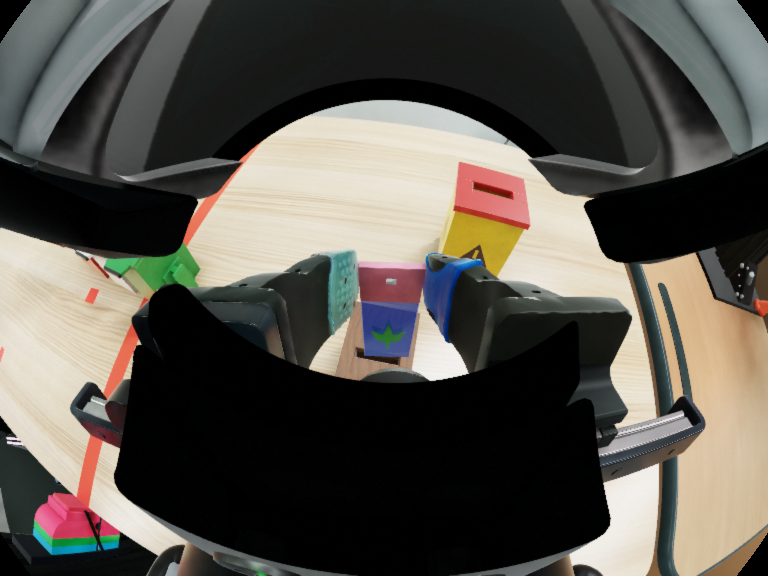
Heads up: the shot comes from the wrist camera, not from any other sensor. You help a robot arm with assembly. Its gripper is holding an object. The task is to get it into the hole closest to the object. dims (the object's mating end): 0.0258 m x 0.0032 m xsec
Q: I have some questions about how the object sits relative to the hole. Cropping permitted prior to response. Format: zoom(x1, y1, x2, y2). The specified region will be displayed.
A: zoom(330, 250, 500, 420)
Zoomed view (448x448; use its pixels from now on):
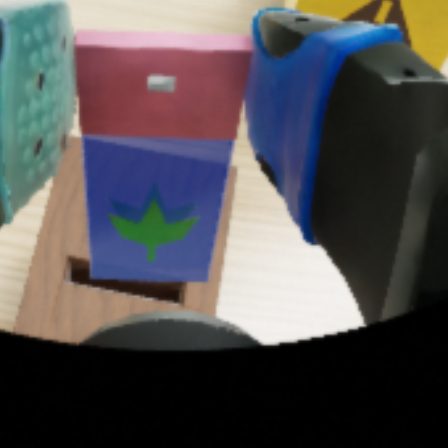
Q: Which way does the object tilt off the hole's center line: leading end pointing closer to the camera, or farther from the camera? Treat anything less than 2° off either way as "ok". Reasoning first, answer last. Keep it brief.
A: If it were straight, the object would be seen about 21° from end-on
It's seen about 27° from end-on
Its tail end leans 27 - 21 = 6° farther from the camera, so its leading end points closer to the camera
Answer: closer
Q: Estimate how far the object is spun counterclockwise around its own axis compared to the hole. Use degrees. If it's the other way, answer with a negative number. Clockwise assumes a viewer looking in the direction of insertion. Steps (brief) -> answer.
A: Across its leading end, its midline runs from [91, 272] to [208, 276]
Matched to the hole, that would run from [92, 264] to [207, 284]
So it's rolled about 9° counterclockwise
Answer: 9
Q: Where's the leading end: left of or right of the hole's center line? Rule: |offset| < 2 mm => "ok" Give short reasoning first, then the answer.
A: Leading end at [149, 274], hole at [124, 281]
Gap along the axis ≈ 15.8 mm
Pushed straight in, it lands at [145, 297]
Its miss has a component of 23.3 px right
Scale that way ≈ 4.19 px/mm
Offset = 23.3 / 4.19 = 5.6 mm
Answer: right
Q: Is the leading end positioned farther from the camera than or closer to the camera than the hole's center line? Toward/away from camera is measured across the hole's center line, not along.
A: closer
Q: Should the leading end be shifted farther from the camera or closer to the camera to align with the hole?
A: farther
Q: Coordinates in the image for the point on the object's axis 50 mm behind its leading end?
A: [157, 142]
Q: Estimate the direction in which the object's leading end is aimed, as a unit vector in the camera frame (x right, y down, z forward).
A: [-0.02, 0.62, 0.78]
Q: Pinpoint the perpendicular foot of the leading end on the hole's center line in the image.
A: [127, 257]
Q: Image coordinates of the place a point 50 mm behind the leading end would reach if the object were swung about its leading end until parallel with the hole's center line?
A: [169, 170]
